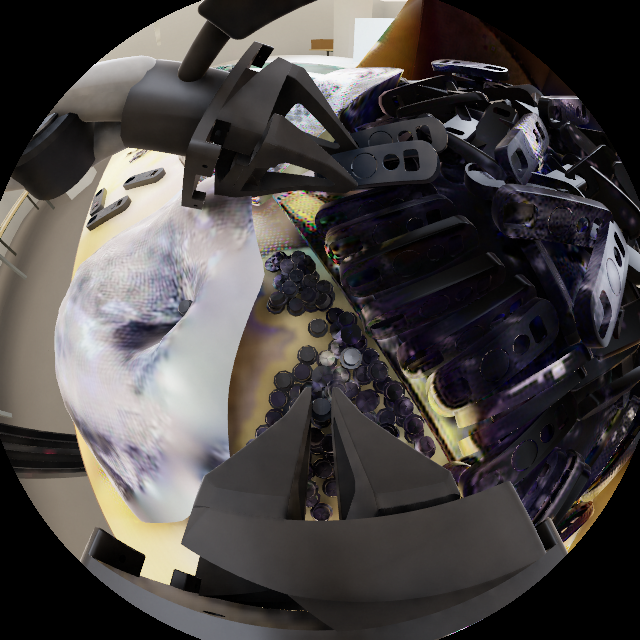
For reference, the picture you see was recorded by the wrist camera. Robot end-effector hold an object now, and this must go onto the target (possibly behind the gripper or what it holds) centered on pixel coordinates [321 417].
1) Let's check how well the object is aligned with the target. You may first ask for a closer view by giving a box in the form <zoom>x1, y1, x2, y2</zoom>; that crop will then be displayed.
<zoom>270, 360, 370, 460</zoom>
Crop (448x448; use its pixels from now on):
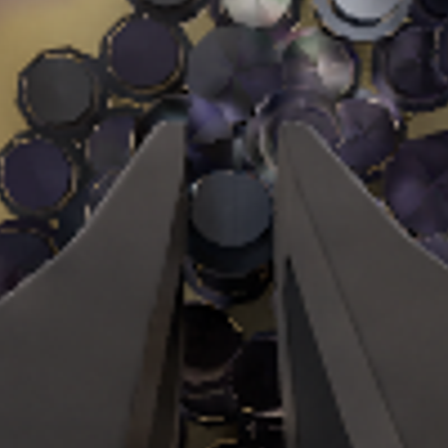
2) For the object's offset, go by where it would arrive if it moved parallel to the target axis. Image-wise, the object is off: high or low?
High
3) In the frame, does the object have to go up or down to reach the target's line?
It has to go down in the frame.
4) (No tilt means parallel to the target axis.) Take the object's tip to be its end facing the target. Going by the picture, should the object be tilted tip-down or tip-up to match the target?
tip-up
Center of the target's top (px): [229, 258]
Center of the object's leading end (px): [229, 224]
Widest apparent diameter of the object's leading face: 114 px
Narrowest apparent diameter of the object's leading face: 101 px
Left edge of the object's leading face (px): [172, 223]
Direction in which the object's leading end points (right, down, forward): [-0.03, 0.70, 0.72]
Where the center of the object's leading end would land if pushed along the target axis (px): [229, 226]
